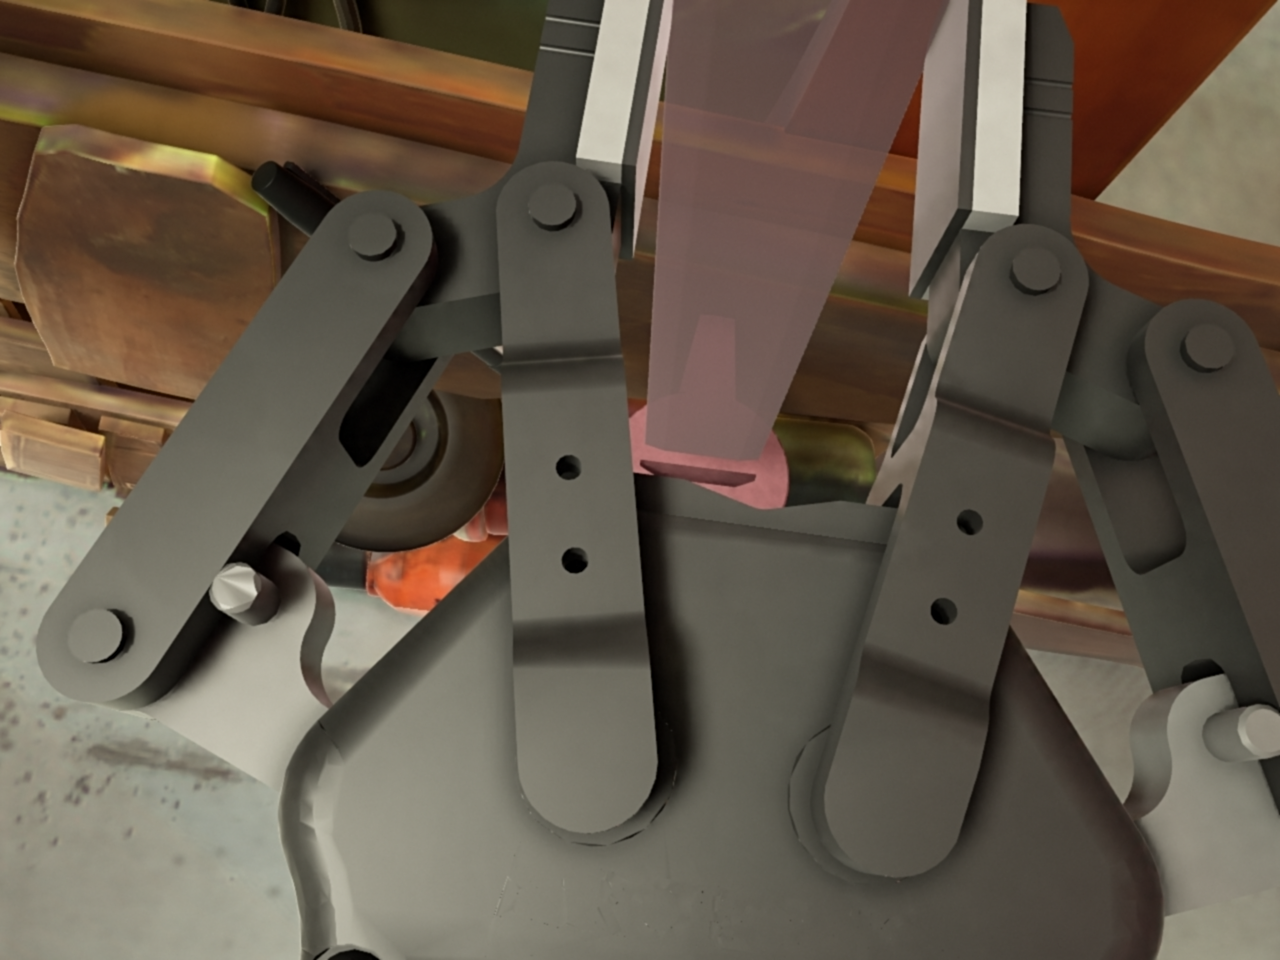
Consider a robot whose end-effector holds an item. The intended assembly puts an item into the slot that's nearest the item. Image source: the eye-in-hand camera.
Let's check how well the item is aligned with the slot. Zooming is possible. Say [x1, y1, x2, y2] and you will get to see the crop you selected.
[450, 150, 860, 560]
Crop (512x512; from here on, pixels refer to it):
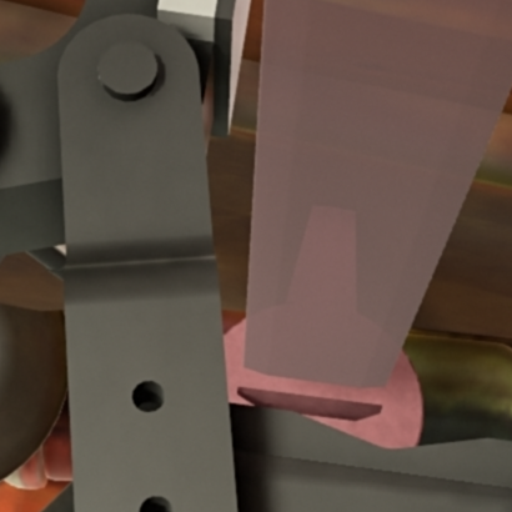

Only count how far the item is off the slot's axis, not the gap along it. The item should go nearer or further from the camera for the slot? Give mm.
Further, 3.4 mm.

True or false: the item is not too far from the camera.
True

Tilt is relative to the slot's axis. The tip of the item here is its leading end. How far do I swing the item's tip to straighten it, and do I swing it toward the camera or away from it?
5°, toward the camera

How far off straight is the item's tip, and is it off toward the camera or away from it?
5°, away from the camera

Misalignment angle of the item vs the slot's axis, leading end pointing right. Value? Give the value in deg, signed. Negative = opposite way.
-1

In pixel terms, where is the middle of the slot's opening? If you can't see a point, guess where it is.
[309, 405]

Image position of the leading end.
[314, 377]

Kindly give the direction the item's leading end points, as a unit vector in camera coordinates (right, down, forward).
[-0.01, 0.24, 0.97]

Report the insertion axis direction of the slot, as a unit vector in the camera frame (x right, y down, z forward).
[-0.01, 0.33, 0.94]

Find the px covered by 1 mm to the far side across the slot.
3.6

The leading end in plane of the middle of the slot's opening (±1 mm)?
No

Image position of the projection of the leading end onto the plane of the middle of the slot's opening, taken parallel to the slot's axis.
[307, 417]
